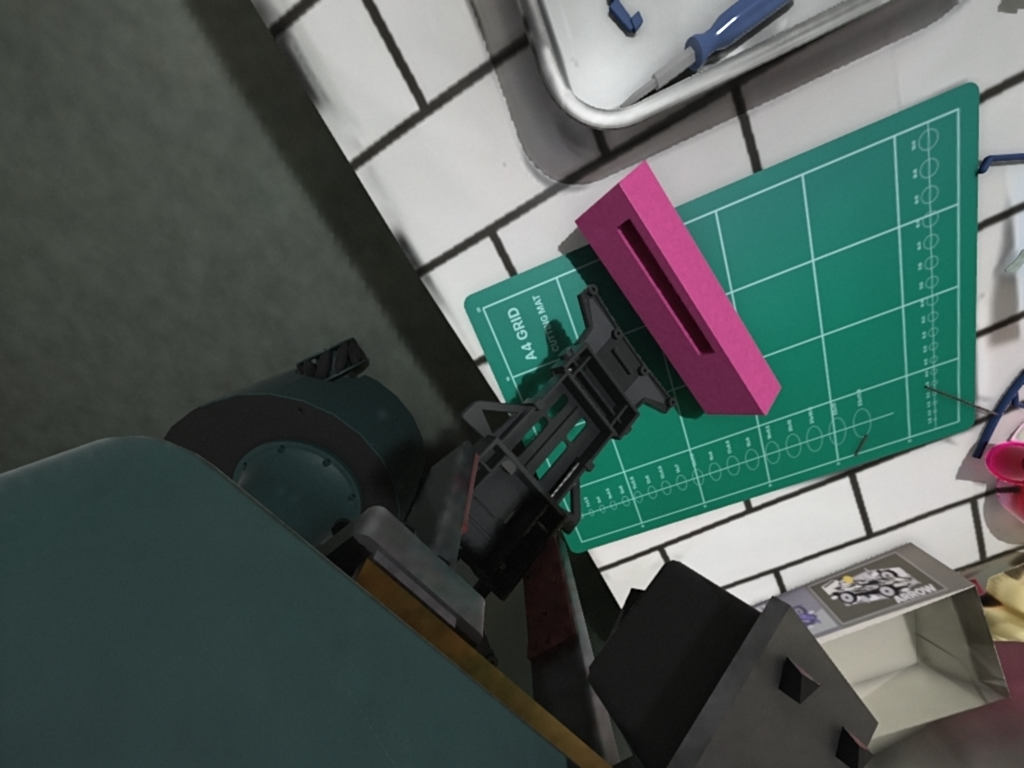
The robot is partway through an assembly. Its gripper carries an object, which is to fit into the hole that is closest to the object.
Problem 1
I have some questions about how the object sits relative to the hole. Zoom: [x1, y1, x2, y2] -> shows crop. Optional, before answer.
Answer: [230, 70, 840, 680]
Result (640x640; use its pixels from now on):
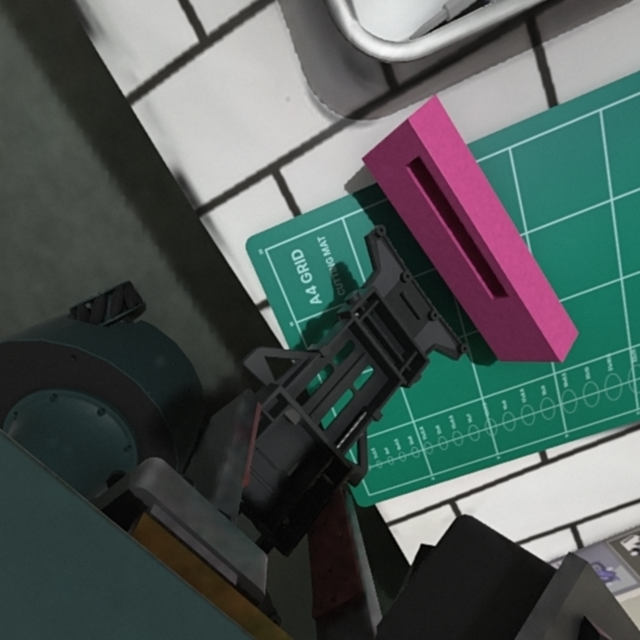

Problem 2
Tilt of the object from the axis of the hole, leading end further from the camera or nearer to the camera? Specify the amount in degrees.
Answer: 0°

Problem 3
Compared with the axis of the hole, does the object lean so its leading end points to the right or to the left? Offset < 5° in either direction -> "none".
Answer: none

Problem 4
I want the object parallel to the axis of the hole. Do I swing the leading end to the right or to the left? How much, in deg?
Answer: 1° left

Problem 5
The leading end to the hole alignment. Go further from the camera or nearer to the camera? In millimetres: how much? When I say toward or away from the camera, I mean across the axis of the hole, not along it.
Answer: 14.1 mm nearer

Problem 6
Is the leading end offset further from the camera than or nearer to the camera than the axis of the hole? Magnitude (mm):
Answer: 14.1 mm further
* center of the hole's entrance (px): x=458, y=233
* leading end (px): x=423, y=289
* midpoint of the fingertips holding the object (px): x=284, y=459
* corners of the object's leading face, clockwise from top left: x=374, y=227, x=382, y=222, x=470, y=348, x=460, y=348
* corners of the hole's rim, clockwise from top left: x=404, y=165, x=419, y=155, x=509, y=297, x=492, y=299
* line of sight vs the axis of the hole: 42°
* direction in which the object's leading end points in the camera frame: [0.67, -0.66, 0.35]
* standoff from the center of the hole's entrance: 27.5 mm
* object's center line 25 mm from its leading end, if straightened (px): x=395, y=323
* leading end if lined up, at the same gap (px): x=429, y=268
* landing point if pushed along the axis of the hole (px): x=451, y=256
